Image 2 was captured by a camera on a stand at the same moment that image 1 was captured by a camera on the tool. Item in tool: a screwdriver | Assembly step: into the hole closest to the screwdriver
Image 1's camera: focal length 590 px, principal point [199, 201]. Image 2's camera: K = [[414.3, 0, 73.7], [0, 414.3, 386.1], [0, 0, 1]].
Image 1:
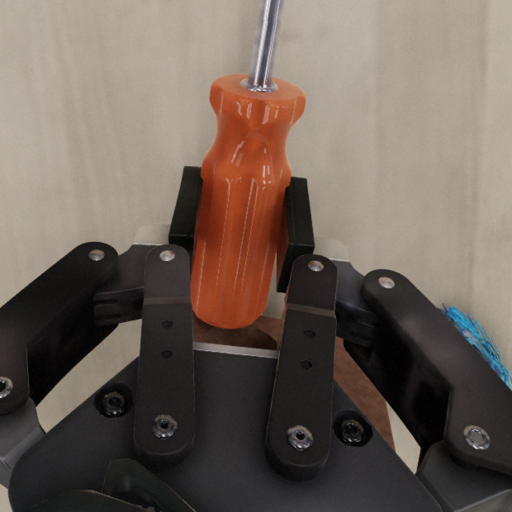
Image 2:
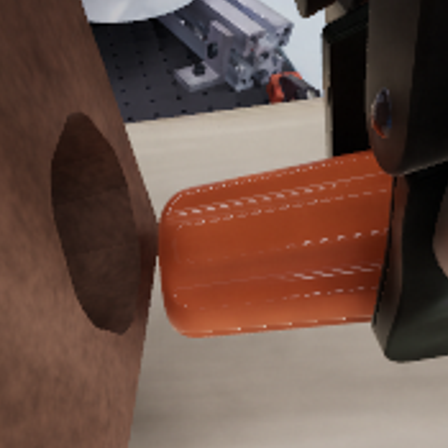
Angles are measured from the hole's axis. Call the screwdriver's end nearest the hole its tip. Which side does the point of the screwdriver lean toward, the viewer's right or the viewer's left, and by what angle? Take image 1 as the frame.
The viewer's right, 7°
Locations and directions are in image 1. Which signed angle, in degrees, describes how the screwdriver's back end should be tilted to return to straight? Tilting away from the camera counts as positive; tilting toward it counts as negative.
-6°
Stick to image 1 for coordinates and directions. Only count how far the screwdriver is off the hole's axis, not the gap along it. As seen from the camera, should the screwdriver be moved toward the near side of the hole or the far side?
near
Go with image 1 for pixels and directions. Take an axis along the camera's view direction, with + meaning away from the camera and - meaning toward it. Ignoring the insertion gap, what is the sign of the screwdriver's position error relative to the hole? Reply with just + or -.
+
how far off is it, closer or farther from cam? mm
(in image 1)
farther, 17.0 mm
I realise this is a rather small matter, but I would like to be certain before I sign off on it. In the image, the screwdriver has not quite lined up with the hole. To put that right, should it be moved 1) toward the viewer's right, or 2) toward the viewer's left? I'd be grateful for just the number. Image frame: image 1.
1
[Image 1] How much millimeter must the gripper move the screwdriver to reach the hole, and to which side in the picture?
11.9 mm to the right
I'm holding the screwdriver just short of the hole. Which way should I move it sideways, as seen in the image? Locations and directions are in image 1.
Right.
